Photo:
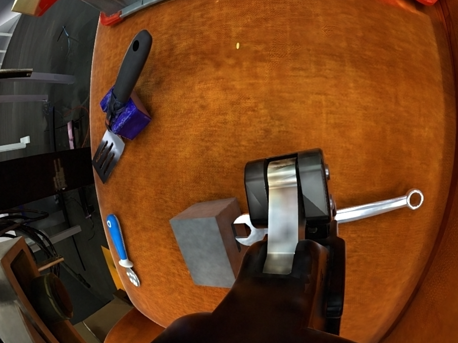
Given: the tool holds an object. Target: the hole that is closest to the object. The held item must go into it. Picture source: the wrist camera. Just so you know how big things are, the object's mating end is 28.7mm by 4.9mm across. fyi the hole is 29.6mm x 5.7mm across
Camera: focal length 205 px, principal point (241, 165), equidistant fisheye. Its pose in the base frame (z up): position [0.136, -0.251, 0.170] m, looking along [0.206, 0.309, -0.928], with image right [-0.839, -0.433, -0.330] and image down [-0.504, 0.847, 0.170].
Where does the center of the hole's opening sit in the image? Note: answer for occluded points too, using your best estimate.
(236, 237)

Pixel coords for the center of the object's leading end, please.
(234, 231)

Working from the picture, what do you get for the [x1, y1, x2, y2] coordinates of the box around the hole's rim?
[230, 221, 241, 253]

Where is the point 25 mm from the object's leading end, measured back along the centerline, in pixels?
(262, 228)

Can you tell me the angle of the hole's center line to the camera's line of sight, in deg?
65 deg

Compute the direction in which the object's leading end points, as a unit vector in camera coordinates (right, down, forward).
[-0.95, 0.18, 0.26]

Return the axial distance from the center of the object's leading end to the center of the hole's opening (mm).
1 mm

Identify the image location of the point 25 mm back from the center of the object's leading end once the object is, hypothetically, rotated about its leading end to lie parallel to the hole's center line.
(261, 228)

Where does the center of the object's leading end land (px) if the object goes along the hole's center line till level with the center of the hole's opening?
(233, 231)

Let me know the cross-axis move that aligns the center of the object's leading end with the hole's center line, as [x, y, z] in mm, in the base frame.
[-5.0, 5.5, -1.4]

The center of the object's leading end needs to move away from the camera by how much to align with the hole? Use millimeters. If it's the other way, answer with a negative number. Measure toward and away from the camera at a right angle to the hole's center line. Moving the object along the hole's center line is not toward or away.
5

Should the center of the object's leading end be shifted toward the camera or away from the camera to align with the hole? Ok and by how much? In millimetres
away, 5 mm

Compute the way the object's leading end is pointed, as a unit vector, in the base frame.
[0.76, 0.64, 0.10]

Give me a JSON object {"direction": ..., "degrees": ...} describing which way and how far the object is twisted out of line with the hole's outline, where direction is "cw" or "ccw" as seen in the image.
{"direction": "cw", "degrees": 9}

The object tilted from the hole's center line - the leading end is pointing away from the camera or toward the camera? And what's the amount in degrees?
toward, 6 deg

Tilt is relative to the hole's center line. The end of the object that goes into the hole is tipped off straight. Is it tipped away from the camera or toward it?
toward

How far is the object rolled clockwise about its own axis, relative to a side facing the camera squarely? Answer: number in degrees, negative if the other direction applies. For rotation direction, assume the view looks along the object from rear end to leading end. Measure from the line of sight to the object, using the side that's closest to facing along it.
-17

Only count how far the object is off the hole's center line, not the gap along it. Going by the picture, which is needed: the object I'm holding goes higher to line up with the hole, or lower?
lower

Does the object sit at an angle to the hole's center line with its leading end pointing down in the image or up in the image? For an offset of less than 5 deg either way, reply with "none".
none

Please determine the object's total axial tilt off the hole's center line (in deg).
6 deg
